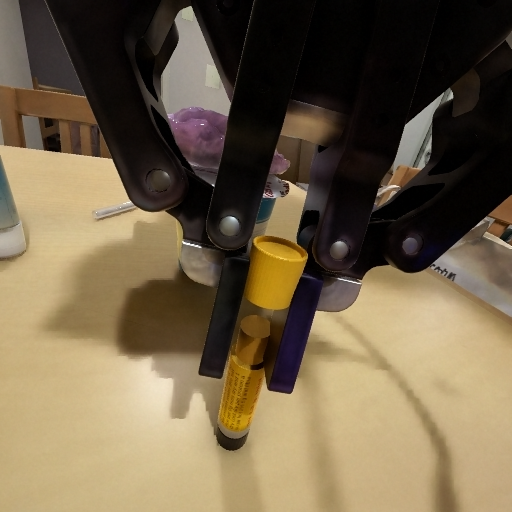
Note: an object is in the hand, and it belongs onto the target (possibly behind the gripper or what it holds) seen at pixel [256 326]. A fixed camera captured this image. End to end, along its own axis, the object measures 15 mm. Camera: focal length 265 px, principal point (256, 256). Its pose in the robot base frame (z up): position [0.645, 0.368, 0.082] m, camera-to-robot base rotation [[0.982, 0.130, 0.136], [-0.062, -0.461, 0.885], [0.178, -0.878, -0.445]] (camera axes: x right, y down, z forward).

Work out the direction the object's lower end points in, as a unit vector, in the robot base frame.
[-0.07, -0.04, -1.00]

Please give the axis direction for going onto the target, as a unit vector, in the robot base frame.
[0.00, 0.00, -1.00]

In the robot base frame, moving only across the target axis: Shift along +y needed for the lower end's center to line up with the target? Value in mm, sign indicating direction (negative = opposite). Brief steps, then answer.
Move right ≈ -0.5 mm, along [0.97, -0.23, 0.00]
Move farther from the camera ≈ 8.5 mm, along [0.23, 0.97, 0.00]
y: -0.5 × -0.23 + 8.5 × 0.97 = 8.4 mm
Answer: 8.4

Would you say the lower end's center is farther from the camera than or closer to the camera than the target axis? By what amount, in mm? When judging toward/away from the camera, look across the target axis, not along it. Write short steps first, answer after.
Lower end at (266, 294), target at (256, 326)
Gap along the axis ≈ 19.7 mm
Pushed straight on, it lands at (254, 343)
Its miss has a component of 17.7 px closer to the camera
Scale that way ≈ 2.09 px/mm
Offset = 17.7 / 2.09 = 8.5 mm
Answer: closer, 8.5 mm
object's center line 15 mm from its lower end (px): (280, 247)
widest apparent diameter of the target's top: 33 px
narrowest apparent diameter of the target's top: 22 px
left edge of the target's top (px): (240, 322)
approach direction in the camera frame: [-0.18, 0.88, 0.44]
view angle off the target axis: 49°
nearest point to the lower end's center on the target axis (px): (267, 279)
